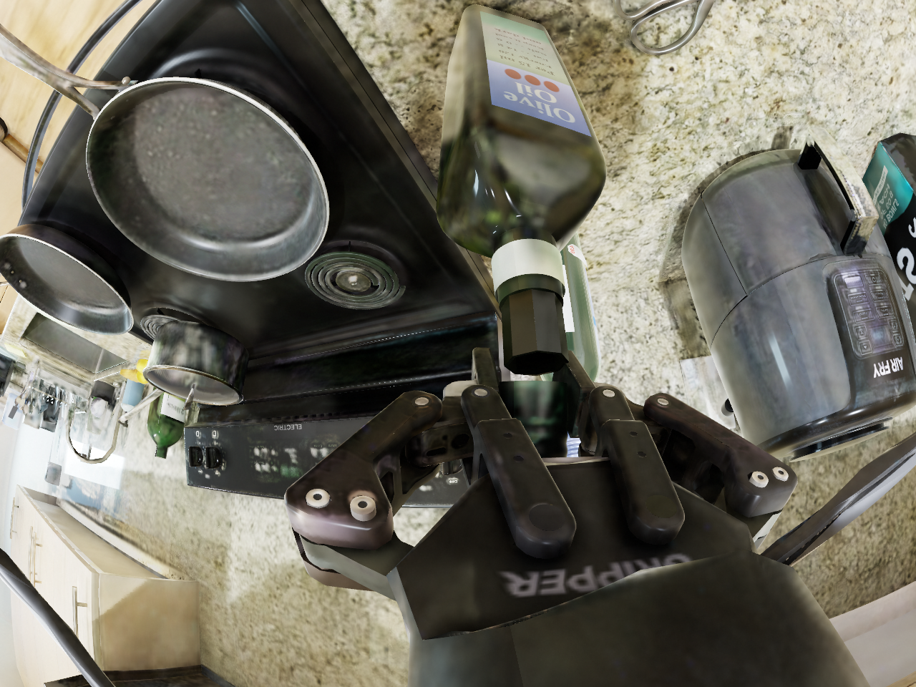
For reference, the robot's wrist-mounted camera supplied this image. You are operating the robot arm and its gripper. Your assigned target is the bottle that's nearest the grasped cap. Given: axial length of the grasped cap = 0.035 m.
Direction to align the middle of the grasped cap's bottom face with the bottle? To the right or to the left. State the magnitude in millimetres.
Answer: right, 4 mm
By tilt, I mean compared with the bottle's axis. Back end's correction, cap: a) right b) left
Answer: a
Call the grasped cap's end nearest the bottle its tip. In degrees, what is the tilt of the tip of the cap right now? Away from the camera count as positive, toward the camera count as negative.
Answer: -14°
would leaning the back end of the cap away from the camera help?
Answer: no
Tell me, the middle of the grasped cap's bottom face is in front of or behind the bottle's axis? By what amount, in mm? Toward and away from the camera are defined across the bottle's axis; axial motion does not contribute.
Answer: behind, 4 mm
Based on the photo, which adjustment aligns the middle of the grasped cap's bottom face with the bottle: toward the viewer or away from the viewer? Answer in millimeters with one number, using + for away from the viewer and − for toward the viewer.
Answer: -4
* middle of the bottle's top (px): (536, 364)
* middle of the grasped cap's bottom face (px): (528, 384)
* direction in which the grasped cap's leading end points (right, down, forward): [0.03, -0.98, 0.20]
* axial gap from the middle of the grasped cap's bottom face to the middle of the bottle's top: 7 mm
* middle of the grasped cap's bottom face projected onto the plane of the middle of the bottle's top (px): (527, 368)
